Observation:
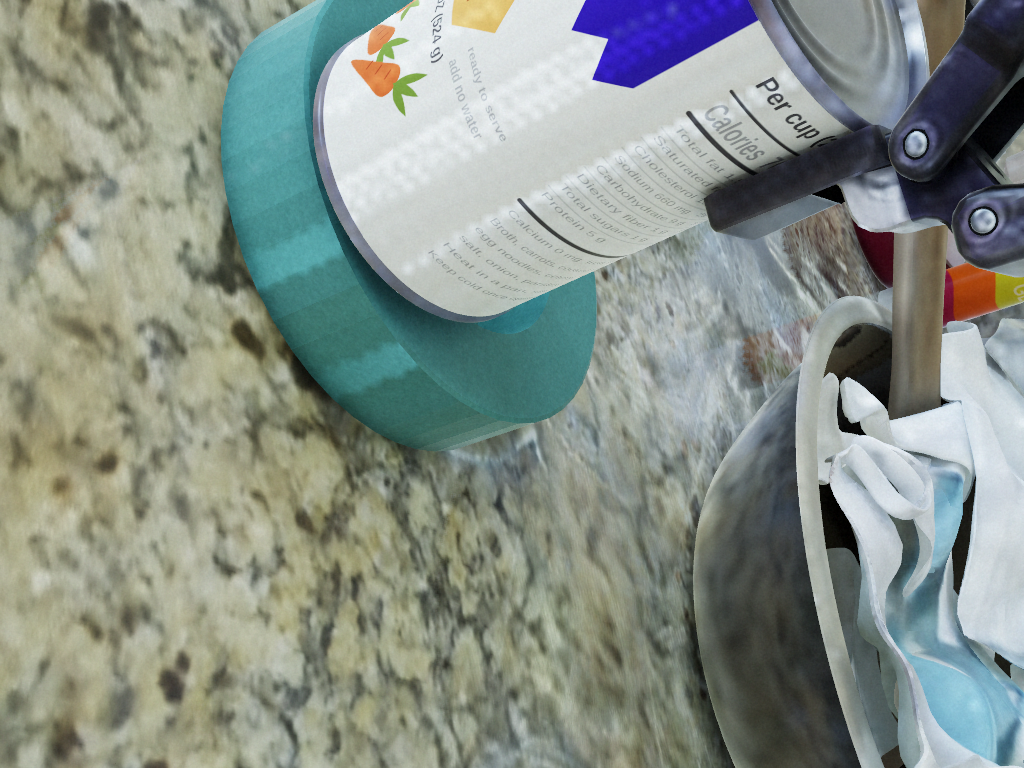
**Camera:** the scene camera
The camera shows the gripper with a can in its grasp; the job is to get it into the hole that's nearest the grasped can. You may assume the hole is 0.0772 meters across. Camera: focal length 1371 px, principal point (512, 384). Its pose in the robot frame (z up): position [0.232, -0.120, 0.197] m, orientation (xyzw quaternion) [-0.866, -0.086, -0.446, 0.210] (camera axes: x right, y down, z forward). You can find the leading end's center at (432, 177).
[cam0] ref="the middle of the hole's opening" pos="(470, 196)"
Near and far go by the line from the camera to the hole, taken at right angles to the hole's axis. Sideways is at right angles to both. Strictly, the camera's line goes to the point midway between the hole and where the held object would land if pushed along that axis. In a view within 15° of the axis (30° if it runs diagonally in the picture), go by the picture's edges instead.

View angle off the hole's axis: 60°
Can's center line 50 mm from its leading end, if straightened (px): (605, 96)
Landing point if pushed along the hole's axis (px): (401, 191)
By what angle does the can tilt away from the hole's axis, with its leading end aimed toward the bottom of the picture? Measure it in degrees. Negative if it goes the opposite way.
3
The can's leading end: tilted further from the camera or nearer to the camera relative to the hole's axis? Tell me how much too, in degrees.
Further, 7°
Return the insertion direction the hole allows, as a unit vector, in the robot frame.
[0.00, 0.00, -1.00]
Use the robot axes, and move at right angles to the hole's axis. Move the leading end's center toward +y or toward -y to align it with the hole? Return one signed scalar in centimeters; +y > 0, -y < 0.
1.35
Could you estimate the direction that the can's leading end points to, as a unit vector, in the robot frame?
[0.13, 0.04, -0.99]
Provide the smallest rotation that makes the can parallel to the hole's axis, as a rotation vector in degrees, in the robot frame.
[-2, 7, 0]
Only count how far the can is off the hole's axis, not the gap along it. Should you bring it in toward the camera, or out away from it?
Out away from it
